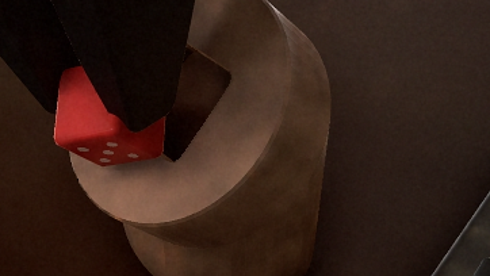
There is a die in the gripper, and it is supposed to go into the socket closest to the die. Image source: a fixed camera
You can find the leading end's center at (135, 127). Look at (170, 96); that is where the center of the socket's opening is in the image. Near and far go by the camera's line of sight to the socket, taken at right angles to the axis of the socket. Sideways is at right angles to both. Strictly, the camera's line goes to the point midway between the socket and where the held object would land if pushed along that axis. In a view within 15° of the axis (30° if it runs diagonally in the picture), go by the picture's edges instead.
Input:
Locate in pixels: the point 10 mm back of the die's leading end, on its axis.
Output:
(101, 107)
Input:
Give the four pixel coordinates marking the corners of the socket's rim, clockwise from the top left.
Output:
(167, 29), (236, 74), (174, 167), (109, 117)
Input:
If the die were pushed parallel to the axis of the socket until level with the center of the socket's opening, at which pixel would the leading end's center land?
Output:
(138, 128)
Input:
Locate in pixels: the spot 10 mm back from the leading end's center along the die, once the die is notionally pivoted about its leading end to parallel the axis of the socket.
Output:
(101, 107)
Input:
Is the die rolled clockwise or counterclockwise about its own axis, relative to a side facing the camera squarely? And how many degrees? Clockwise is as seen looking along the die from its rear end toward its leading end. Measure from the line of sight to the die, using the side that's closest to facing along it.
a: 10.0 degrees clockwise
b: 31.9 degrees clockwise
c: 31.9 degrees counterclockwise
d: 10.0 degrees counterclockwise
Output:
c
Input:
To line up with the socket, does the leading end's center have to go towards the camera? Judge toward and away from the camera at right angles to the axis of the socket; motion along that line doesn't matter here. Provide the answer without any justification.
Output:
yes
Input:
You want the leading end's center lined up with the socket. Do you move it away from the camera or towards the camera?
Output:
towards
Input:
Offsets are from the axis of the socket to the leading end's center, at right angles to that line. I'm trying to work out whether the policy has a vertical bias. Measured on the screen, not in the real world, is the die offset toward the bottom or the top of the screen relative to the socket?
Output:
Bottom
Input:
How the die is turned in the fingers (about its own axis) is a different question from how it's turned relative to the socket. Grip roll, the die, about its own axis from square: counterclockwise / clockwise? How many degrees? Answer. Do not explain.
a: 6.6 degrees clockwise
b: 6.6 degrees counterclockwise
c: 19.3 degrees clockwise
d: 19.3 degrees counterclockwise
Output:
d
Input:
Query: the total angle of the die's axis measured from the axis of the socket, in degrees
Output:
0.3 degrees
